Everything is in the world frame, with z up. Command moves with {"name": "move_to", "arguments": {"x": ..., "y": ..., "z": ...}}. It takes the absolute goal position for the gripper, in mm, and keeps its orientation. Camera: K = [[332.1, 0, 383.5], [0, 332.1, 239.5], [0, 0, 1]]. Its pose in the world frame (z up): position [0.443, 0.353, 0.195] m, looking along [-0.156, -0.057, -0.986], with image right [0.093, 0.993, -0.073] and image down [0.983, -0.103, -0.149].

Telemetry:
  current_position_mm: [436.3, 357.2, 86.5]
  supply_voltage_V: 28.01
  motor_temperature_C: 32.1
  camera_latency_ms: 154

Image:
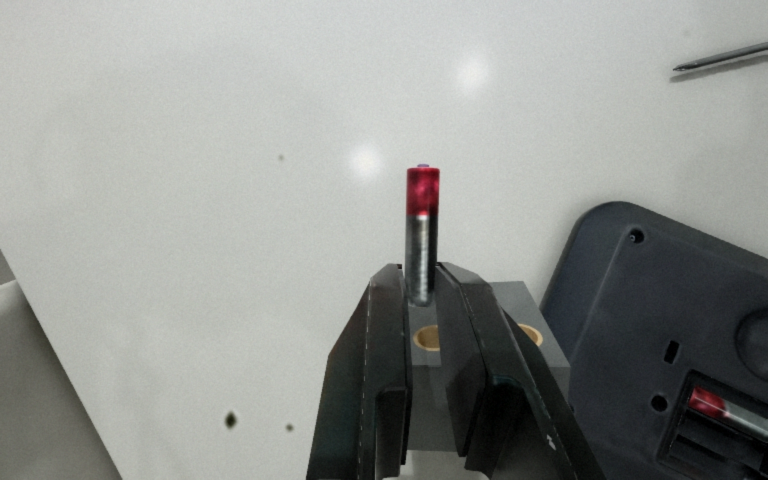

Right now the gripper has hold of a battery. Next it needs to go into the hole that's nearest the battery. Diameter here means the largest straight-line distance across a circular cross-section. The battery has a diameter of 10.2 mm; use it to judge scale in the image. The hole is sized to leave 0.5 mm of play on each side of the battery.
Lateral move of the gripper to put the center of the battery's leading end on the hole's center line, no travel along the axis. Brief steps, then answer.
Now at [436.3, 357.2, 86.5]
Move by [0.1, 3.7, 0.1]
x: 436.3 + 0.1 = 436.4
y: 357.2 + 3.7 = 360.9
z: 86.5 + 0.1 = 86.6
Final answer: {"name": "move_to", "arguments": {"x": 436.4, "y": 360.9, "z": 86.6}}

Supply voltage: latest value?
28.01 V
